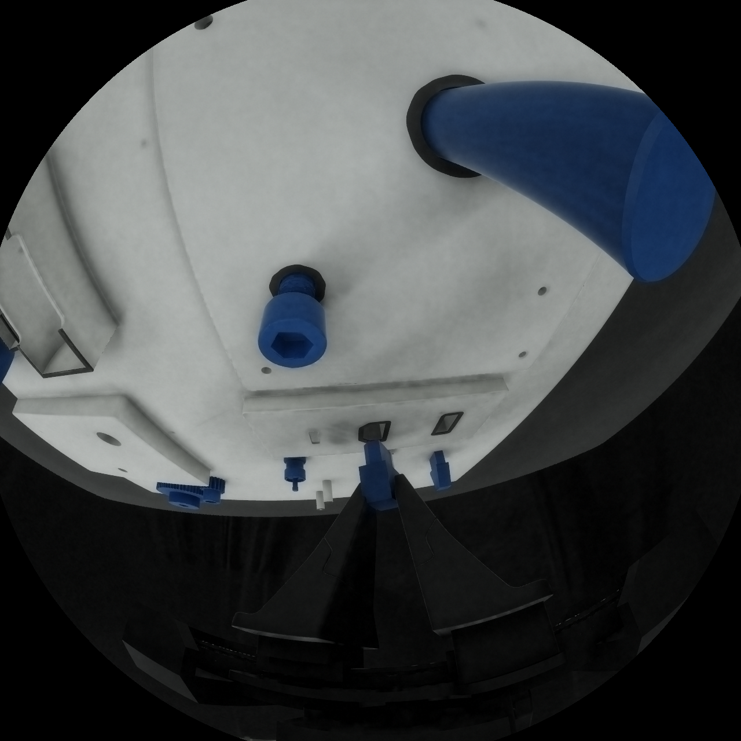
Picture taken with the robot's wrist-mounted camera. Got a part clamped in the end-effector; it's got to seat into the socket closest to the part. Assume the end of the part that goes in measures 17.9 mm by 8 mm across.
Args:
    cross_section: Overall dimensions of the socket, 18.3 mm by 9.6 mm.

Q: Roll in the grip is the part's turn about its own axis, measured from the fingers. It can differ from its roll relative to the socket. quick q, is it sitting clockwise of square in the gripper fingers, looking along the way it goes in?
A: no
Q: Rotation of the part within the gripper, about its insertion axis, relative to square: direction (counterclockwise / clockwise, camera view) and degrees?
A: counterclockwise, 6.9°
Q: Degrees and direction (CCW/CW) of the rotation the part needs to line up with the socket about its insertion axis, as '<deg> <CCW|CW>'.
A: 22.5 CW
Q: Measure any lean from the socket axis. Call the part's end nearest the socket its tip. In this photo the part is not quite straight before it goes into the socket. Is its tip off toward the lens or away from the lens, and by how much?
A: Away from the lens, 3.0°
